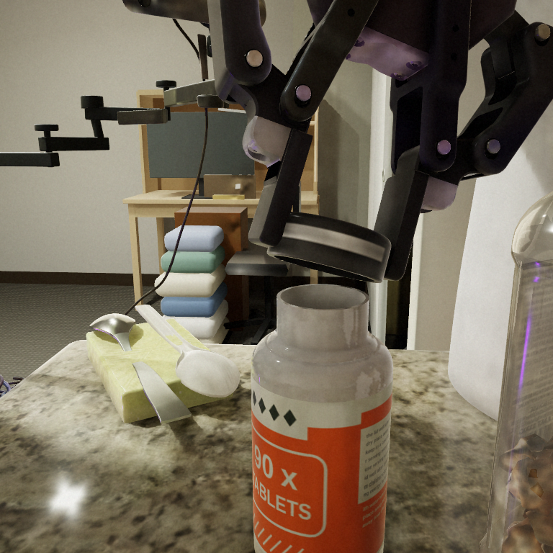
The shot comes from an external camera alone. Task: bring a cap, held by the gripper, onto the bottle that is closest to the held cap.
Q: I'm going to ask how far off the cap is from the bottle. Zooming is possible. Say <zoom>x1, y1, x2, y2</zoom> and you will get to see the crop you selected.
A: <zoom>230, 190, 420, 380</zoom>
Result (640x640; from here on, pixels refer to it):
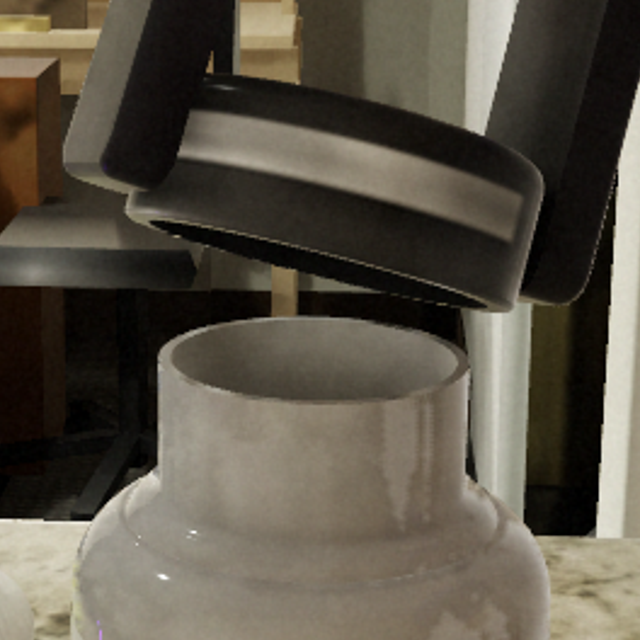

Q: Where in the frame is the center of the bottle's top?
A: (312, 357)

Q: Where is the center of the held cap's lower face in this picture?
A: (316, 265)

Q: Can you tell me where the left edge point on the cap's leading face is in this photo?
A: (124, 216)

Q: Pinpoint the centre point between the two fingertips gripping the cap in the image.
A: (311, 240)

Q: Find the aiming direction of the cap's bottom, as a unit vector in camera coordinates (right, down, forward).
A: [-0.25, 0.97, -0.03]

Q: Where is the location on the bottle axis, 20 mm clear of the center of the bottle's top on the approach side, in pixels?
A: (316, 164)

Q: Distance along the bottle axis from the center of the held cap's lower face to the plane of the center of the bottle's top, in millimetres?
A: 9.8 mm

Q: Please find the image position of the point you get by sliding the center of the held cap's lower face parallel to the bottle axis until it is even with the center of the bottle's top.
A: (314, 358)

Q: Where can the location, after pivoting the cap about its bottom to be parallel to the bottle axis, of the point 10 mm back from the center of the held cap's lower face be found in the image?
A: (318, 167)

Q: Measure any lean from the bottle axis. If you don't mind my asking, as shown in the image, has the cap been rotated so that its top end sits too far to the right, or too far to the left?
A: Its top end sits 13° too far to the right.

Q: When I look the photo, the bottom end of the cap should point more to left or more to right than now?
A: right

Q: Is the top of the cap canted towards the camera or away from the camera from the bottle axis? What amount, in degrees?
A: away, 17 deg

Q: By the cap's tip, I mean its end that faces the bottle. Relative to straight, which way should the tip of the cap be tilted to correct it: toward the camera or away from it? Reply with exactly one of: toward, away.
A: away

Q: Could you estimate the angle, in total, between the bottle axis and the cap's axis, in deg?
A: 22 deg
